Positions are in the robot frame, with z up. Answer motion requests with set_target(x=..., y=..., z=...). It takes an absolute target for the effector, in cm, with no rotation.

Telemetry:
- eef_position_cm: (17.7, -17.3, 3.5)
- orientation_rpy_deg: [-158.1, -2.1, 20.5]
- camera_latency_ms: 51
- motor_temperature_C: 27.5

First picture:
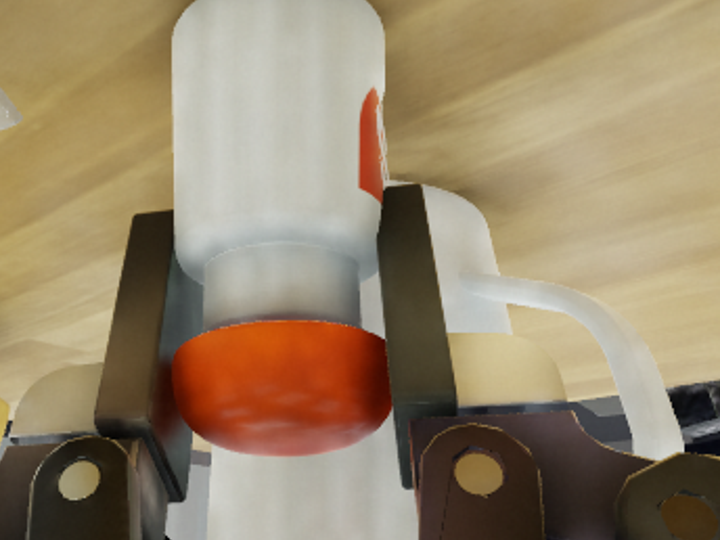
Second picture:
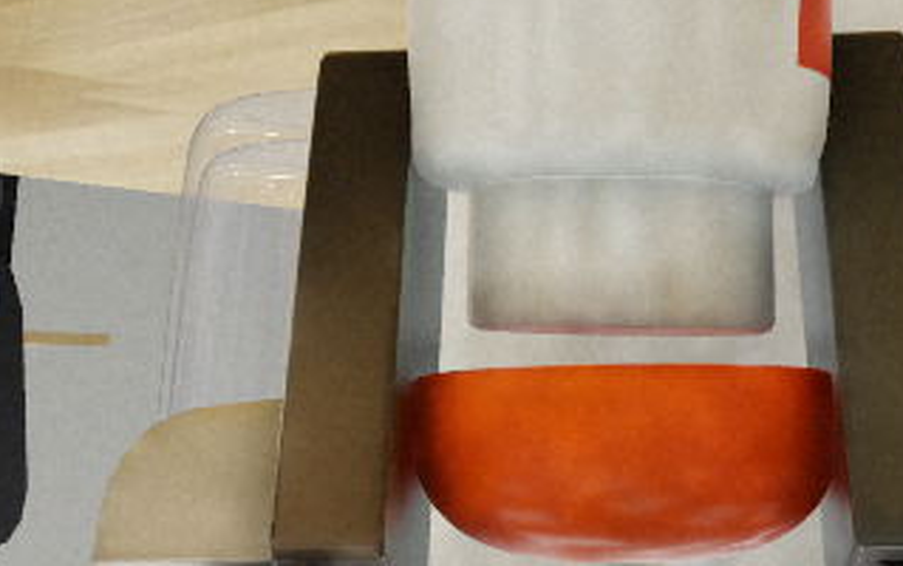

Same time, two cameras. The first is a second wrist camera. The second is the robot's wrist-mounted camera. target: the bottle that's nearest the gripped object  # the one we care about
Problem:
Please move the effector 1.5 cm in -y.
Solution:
set_target(x=17.7, y=-18.8, z=3.5)
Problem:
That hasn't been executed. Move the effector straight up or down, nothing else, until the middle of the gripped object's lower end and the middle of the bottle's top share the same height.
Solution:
set_target(x=17.7, y=-17.3, z=3.2)
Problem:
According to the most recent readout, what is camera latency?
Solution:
51 ms
